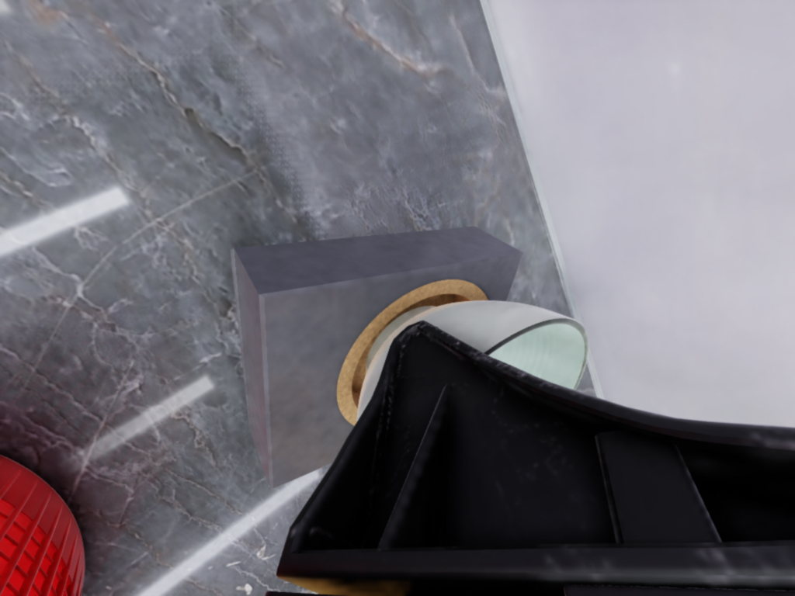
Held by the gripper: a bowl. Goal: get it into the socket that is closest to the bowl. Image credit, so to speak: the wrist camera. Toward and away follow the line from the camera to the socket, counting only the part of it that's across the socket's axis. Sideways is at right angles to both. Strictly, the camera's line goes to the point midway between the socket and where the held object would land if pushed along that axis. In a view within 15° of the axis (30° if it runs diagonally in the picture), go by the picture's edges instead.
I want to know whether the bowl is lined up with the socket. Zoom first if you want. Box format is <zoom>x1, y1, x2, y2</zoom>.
<zoom>230, 190, 560, 520</zoom>
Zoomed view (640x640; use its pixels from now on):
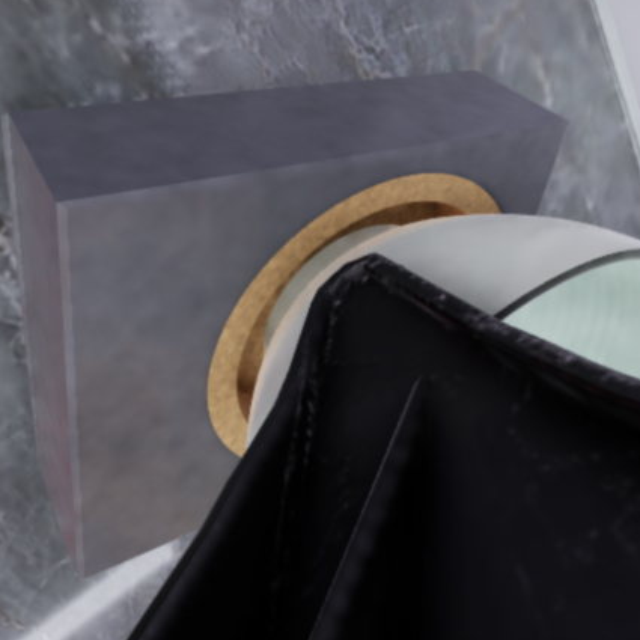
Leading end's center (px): [352, 311]
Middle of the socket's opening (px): [372, 331]
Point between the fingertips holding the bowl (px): [413, 275]
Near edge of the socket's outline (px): [304, 258]
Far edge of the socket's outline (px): [421, 385]
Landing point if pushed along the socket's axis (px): [347, 306]
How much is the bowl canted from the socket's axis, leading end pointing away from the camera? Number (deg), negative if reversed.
0
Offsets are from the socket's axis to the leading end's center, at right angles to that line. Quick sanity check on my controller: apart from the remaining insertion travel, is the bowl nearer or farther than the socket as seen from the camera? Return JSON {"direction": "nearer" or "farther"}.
{"direction": "nearer"}
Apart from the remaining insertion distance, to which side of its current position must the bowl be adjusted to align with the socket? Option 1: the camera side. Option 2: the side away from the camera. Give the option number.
2
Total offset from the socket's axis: 16.8 mm
